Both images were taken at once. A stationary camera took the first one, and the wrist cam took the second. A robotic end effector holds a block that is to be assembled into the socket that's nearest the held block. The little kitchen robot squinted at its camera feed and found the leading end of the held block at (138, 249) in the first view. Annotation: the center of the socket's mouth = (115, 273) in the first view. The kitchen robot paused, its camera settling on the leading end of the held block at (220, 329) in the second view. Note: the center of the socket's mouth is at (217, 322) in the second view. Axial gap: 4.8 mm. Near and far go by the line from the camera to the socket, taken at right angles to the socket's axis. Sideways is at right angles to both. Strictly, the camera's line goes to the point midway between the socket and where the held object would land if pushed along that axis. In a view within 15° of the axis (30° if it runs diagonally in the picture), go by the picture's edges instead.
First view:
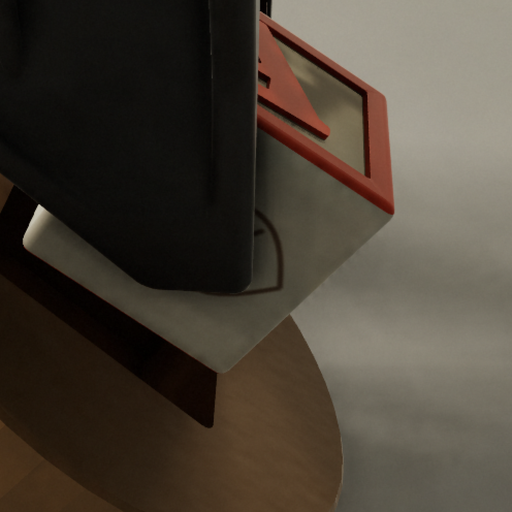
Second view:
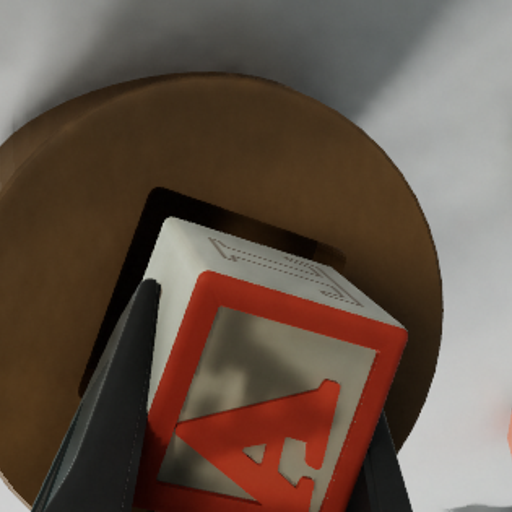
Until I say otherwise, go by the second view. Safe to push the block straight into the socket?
No. Swing the block's rear end 3° left and 6° up in the image, pivoting on its leading end. Then guide it straight in.
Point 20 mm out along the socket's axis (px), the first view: (217, 172)
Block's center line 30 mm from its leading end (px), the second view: (272, 413)
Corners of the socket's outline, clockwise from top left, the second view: (152, 183), (349, 250), (280, 455), (74, 399)
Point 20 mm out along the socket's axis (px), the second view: (239, 356)
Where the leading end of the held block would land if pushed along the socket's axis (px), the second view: (216, 321)
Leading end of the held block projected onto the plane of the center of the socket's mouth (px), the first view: (115, 272)
